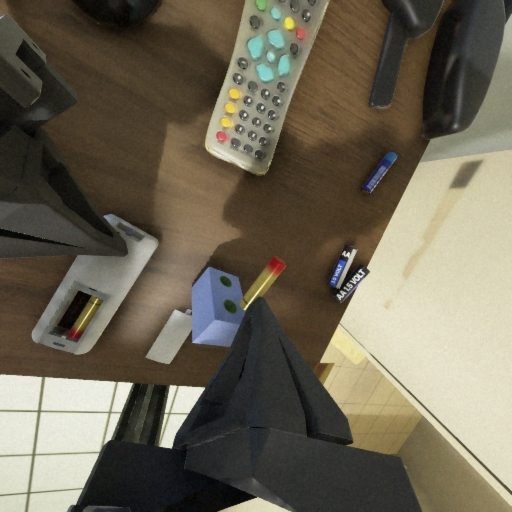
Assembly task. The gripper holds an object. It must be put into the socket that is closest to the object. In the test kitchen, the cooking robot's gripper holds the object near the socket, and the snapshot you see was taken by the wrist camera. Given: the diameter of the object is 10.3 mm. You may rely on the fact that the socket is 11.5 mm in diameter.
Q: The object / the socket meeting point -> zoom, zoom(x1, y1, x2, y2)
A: zoom(210, 270, 310, 370)
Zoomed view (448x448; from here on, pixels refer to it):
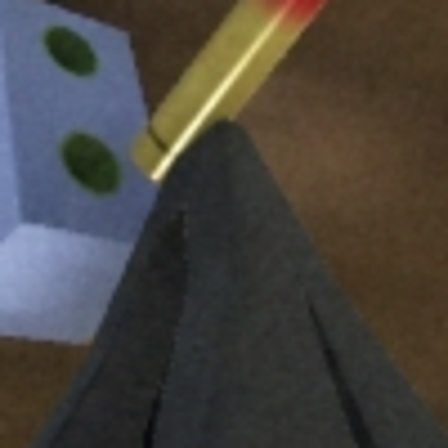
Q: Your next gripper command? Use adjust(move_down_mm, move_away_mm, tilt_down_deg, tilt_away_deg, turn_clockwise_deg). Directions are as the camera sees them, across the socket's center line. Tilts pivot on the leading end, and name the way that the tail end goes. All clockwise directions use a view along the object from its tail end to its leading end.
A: adjust(-7.9, 3.7, 7, -6, 0)
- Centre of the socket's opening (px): [91, 162]
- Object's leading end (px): [153, 168]
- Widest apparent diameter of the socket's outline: 67 px
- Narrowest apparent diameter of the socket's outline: 43 px
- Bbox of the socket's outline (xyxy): [63, 134, 119, 192]
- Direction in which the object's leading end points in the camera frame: [-0.56, 0.78, 0.27]
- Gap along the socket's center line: 0.011 m
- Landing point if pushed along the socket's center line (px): [113, 207]
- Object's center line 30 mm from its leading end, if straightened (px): [273, 52]
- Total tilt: 10 deg
